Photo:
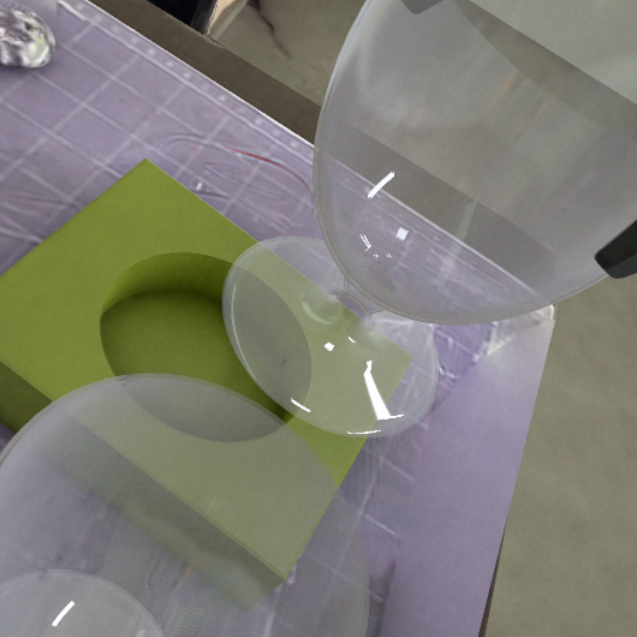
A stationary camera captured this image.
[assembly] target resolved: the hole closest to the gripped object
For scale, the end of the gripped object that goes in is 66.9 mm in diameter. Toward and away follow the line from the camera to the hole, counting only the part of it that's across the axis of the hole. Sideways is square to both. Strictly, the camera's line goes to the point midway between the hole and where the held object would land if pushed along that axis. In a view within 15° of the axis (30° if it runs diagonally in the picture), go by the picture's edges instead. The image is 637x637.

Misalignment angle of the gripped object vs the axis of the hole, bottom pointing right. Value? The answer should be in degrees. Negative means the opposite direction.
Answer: 0
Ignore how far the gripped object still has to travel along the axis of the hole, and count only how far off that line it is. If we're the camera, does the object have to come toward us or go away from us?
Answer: away from us
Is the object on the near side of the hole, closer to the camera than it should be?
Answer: Yes
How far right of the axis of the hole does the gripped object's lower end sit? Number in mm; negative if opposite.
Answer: 28
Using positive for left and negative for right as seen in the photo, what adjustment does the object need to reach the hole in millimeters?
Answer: +28 mm
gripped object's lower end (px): [333, 331]
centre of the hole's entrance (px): [210, 341]
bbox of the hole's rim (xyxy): [100, 252, 311, 441]
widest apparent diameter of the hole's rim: 225 px
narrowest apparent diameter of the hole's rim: 173 px
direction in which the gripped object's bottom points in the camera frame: [-0.37, 0.56, 0.74]
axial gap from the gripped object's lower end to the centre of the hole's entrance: 44 mm
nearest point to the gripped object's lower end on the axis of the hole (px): [263, 256]
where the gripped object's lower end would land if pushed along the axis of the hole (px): [270, 408]
